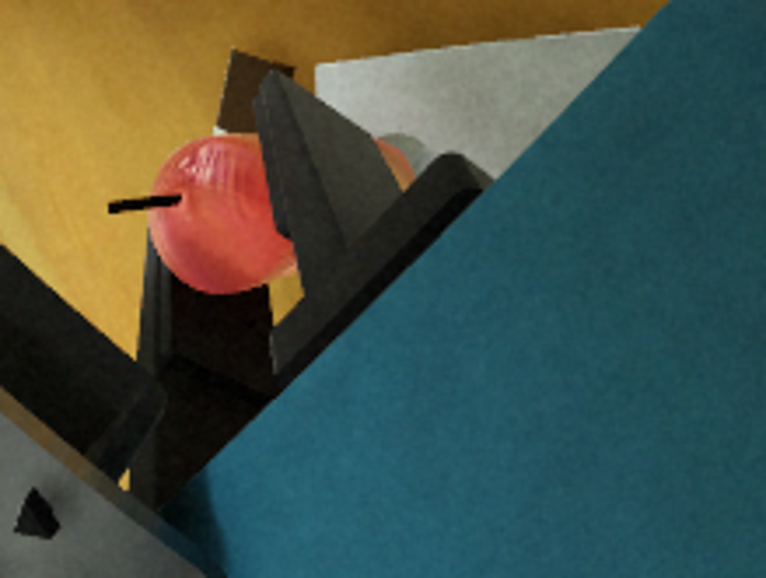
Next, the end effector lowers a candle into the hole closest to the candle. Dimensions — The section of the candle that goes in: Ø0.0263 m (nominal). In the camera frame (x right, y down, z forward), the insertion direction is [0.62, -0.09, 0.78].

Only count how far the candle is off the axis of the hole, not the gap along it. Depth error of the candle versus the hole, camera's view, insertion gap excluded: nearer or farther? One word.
farther
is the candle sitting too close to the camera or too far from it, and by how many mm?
too far from the camera, 6.2 mm
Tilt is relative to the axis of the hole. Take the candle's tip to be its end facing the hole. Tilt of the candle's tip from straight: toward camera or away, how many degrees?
Away, 15°
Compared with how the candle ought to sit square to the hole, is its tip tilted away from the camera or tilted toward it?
Away from the camera
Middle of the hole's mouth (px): (396, 189)
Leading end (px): (366, 191)
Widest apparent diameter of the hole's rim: 112 px
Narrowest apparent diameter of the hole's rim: 93 px
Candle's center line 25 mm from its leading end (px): (325, 197)
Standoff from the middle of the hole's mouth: 3.4 mm
